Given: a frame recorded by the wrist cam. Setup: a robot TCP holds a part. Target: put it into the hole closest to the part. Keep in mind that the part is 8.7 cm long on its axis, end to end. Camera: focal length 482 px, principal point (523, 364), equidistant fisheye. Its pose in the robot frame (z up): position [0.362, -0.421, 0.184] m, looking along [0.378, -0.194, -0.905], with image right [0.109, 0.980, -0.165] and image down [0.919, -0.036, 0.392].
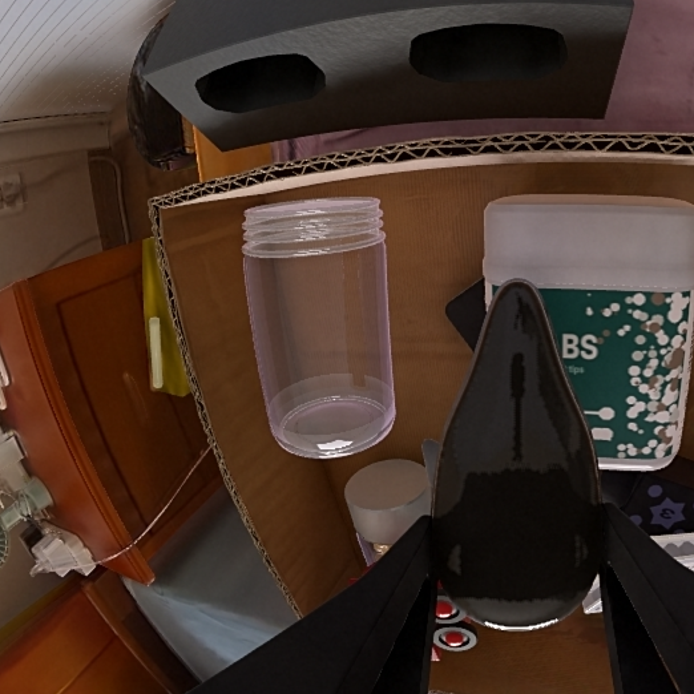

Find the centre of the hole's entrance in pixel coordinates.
(487, 53)
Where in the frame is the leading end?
(518, 278)
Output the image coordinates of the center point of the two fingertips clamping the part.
(516, 528)
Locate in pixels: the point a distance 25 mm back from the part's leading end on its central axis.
(517, 388)
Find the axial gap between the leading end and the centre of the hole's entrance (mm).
60
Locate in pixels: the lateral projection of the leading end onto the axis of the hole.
(483, 267)
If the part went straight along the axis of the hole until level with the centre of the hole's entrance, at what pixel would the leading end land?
(515, 73)
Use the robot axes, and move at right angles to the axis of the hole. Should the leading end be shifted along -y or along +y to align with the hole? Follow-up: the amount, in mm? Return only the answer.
5 mm -y
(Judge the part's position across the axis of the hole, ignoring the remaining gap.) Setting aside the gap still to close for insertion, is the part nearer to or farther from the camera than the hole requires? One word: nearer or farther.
farther
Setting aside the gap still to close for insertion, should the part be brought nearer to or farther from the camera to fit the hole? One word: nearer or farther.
nearer
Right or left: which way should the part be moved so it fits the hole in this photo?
left
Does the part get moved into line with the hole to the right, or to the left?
left
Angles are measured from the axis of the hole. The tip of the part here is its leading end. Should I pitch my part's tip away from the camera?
Yes.
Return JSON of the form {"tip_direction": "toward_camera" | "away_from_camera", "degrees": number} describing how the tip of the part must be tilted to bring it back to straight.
{"tip_direction": "away_from_camera", "degrees": 9}
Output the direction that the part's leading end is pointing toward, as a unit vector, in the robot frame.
[-0.94, 0.05, -0.34]
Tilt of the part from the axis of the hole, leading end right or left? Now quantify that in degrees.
1 deg right
